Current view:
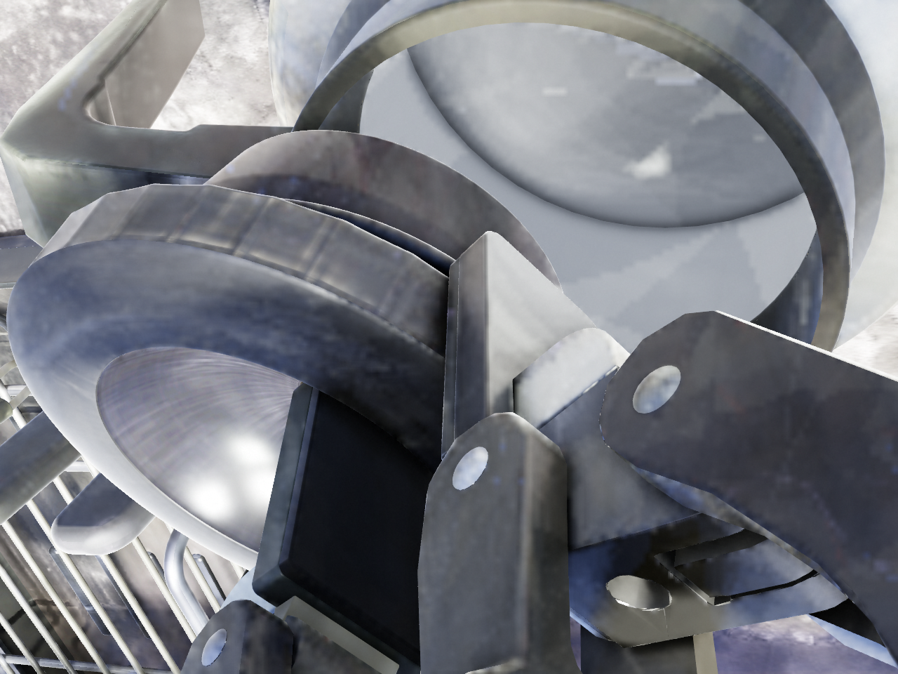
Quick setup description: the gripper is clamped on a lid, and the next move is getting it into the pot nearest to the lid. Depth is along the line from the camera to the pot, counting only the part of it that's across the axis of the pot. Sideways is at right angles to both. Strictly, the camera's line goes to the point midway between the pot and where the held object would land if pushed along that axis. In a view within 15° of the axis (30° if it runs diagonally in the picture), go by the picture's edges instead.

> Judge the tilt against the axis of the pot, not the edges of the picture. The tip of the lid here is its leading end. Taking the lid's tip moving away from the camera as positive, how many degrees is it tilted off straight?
-13°
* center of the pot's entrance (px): (541, 281)
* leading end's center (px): (386, 280)
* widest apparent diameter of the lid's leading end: 384 px
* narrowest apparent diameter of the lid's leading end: 231 px
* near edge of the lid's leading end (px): (433, 154)
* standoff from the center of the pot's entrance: 9.9 mm
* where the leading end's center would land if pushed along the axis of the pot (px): (404, 249)
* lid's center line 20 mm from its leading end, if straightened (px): (345, 351)
